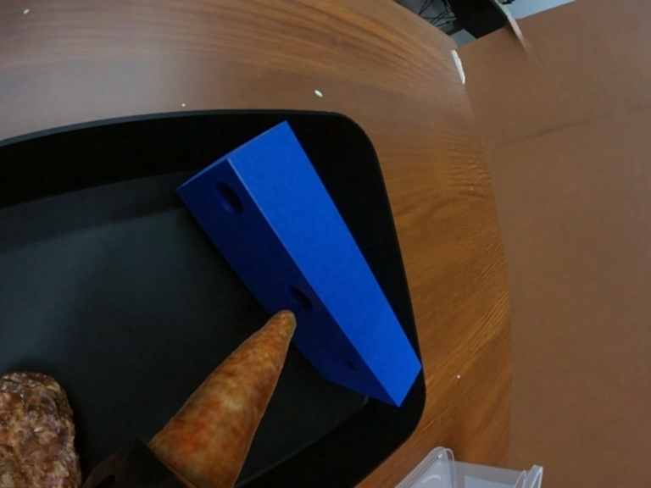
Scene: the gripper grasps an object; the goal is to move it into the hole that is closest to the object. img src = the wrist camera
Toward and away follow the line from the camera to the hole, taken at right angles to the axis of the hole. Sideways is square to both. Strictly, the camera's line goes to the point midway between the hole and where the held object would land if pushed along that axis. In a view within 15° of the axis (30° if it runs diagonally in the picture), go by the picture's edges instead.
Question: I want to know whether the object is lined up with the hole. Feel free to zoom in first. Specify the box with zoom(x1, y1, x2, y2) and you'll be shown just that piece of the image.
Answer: zoom(210, 270, 340, 400)
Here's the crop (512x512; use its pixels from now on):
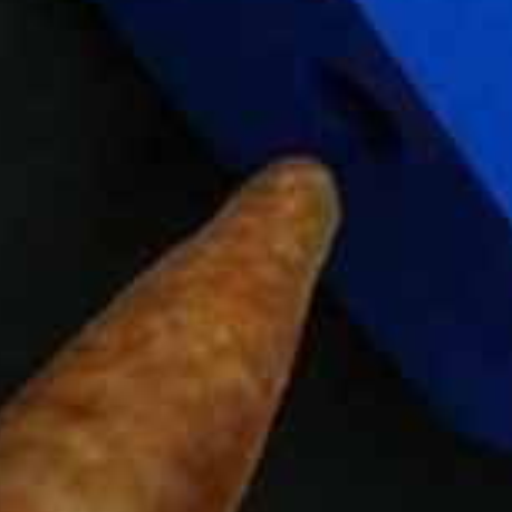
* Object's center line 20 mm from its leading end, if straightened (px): x=182, y=323

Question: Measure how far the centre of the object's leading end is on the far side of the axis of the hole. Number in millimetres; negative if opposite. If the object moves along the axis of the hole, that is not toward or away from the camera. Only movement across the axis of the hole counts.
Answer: 7

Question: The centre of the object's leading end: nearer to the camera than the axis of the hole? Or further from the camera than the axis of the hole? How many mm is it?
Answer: 7 mm further

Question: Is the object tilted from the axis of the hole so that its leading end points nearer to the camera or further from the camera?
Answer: Further

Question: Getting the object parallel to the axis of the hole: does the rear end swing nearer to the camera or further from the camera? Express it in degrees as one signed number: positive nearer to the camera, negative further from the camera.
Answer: -27
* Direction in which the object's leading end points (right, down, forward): [0.29, -0.43, 0.86]
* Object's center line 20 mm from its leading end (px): x=227, y=308
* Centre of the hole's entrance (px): x=347, y=110
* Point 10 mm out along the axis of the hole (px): x=280, y=187
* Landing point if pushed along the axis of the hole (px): x=341, y=138
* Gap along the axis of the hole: 4 mm
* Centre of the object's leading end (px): x=314, y=169
